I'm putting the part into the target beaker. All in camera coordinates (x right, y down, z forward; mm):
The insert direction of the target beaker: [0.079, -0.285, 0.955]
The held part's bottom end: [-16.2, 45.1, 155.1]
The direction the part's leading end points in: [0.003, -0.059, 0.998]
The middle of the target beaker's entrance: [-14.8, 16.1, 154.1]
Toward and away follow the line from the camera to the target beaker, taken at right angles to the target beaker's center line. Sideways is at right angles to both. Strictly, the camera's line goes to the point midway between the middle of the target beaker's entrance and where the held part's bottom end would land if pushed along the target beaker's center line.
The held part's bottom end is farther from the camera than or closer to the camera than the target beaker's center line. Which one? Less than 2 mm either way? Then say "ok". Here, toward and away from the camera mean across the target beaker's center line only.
farther
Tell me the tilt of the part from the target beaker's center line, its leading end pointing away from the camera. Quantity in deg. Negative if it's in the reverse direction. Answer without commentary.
13.9
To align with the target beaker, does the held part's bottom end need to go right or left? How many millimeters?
9 mm left
